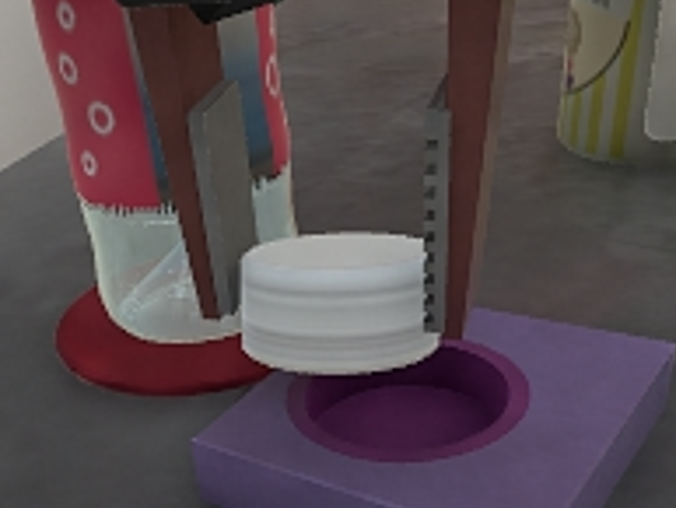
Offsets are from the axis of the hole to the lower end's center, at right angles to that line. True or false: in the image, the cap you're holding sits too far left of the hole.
True

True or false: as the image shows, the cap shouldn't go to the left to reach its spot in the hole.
True

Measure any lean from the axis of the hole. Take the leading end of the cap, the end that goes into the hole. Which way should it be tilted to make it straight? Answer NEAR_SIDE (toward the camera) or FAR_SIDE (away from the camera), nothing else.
FAR_SIDE

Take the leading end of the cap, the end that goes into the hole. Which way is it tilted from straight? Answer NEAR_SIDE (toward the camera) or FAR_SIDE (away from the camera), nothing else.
NEAR_SIDE

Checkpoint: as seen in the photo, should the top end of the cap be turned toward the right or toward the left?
left
